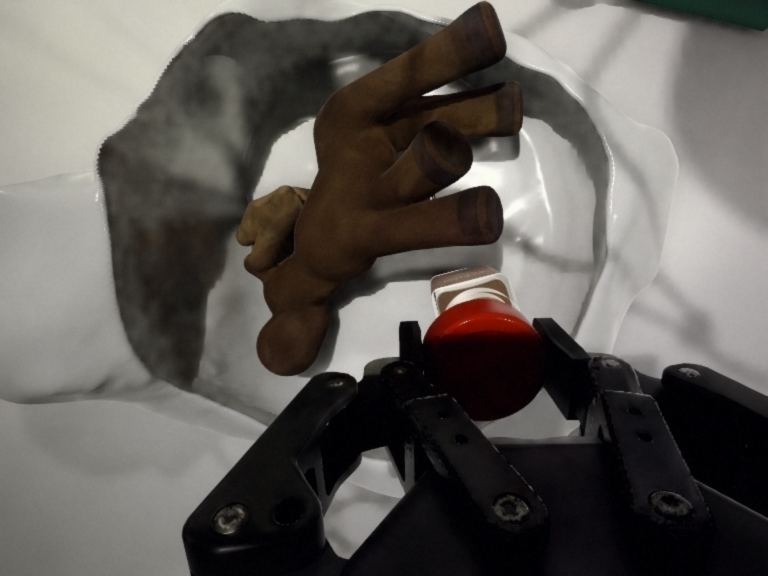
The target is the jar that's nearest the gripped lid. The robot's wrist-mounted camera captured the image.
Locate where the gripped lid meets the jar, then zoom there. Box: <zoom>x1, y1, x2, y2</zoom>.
<zoom>350, 210, 580, 440</zoom>
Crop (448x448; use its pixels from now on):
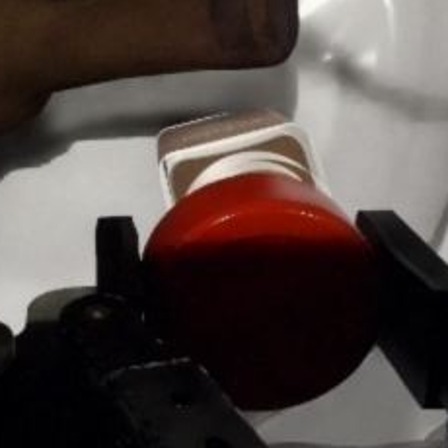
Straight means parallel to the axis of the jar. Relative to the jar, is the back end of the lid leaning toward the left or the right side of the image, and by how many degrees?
Toward the right side, 5.1 degrees
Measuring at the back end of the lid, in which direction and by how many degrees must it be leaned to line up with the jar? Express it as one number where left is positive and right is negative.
+5.1°
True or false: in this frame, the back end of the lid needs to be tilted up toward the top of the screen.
True
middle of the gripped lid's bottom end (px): [249, 276]
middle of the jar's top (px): [261, 236]
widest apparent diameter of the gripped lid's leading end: 226 px
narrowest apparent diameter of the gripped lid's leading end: 196 px
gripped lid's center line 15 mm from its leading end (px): [266, 313]
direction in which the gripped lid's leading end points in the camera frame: [0.02, -0.31, 0.95]
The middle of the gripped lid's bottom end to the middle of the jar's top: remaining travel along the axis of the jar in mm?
Can't tell exactly when looking along the axis: roughly 24 to 45 mm. A look from the side would settle it.
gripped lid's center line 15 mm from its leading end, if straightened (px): [259, 298]
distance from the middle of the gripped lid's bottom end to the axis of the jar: 6.9 mm
